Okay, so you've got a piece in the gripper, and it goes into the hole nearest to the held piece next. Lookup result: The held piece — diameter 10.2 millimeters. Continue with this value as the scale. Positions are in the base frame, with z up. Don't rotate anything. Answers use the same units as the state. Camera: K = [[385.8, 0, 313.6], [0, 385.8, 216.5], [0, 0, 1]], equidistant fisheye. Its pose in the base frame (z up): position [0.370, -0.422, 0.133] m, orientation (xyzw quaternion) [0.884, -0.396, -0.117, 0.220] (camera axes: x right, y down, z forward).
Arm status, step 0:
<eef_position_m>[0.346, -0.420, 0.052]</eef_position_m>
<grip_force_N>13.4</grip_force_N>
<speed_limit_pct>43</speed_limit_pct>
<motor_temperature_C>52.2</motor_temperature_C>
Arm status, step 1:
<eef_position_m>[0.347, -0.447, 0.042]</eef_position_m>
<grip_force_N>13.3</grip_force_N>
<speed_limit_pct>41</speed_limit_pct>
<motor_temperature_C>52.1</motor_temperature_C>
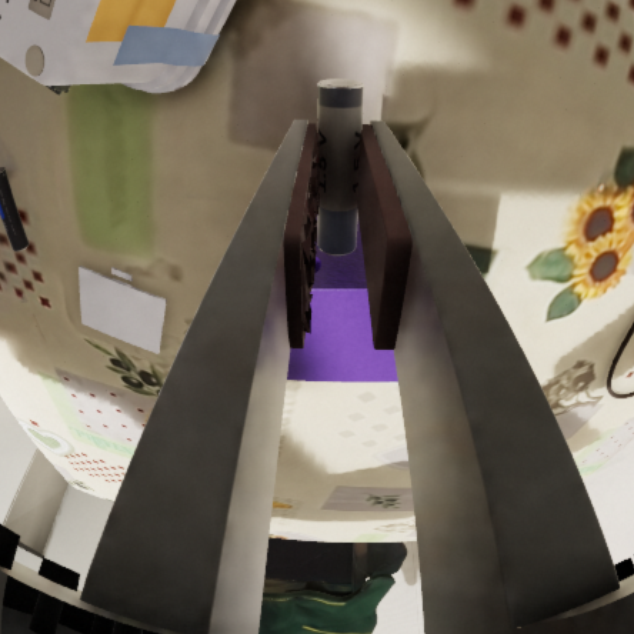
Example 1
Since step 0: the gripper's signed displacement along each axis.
[0.001, -0.027, -0.010]
